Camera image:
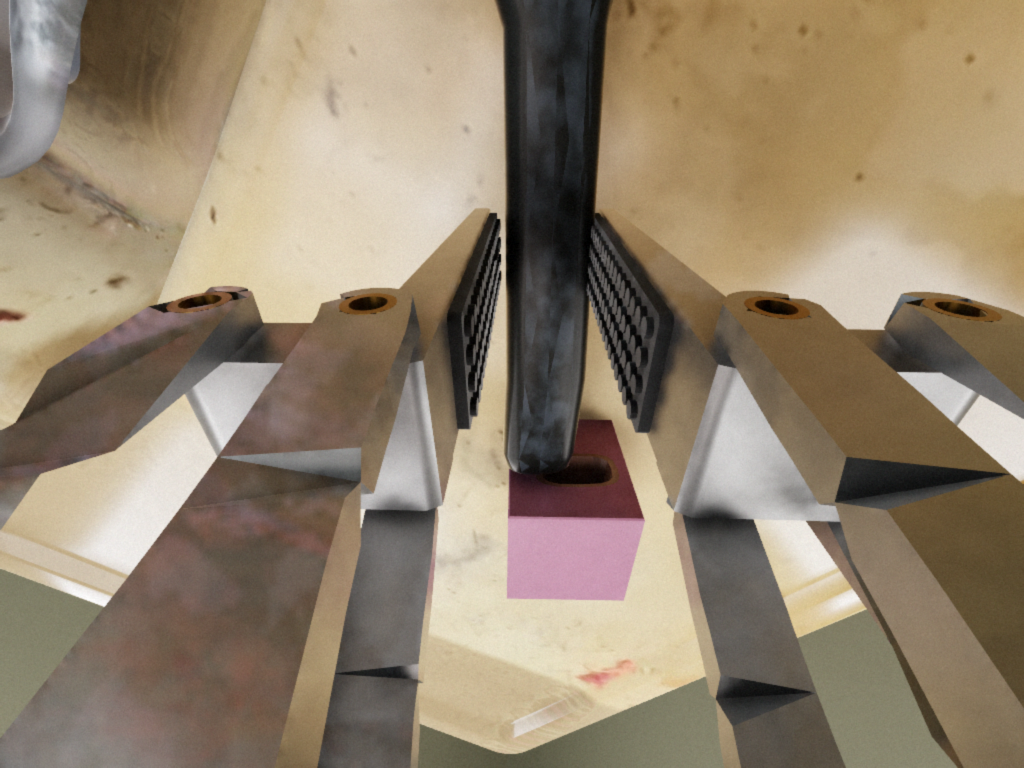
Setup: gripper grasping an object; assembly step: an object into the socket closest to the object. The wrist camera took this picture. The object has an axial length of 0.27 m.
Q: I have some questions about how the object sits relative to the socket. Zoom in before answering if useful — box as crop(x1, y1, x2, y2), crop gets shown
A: crop(360, 240, 720, 600)
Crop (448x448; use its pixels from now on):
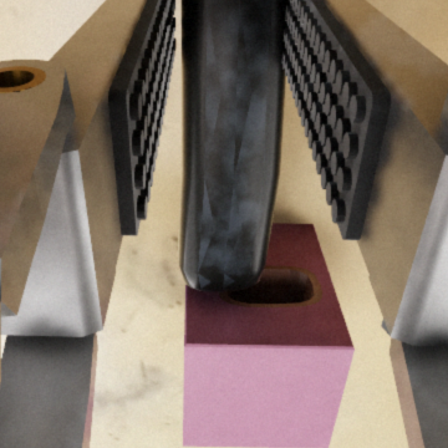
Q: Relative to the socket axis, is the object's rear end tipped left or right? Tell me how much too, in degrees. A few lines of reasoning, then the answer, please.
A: Leading end at (220, 283)
50 mm back along its center line: (226, 134)
If it were straight, that would be at (229, 135)
The difference has a component of 3.6 px left
At about 3.93 px/mm, that's 3.6 / 3.93 = 0.9 mm
Its rear end leans asin(0.9 / 50) = 1° that way, so its leading end points right
Answer: Left, 1°
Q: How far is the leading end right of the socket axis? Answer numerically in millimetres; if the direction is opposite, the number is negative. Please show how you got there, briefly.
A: Leading end at (220, 283), socket at (268, 285)
Gap along the axis ≈ 1.6 mm
Pushed straight in, it lands at (220, 286)
Its miss has a component of 48.3 px left
Scale that way ≈ 3.29 px/mm
Offset = 48.3 / 3.29 = 14.7 mm
Answer: -14.7
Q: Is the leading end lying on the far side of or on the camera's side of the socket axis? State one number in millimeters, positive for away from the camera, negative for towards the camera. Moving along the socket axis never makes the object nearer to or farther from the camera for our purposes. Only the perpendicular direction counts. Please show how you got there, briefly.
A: Leading end at (220, 283), socket at (268, 285)
Gap along the axis ≈ 1.6 mm
Pushed straight in, it lands at (220, 286)
Its miss has a component of 7.1 px towards the camera
Scale that way ≈ 2.25 px/mm
Offset = 7.1 / 2.25 = 3.2 mm
Answer: -3.2
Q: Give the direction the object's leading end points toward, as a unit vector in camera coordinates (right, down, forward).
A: [0.00, 0.86, 0.51]
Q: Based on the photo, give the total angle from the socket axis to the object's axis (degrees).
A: 1°
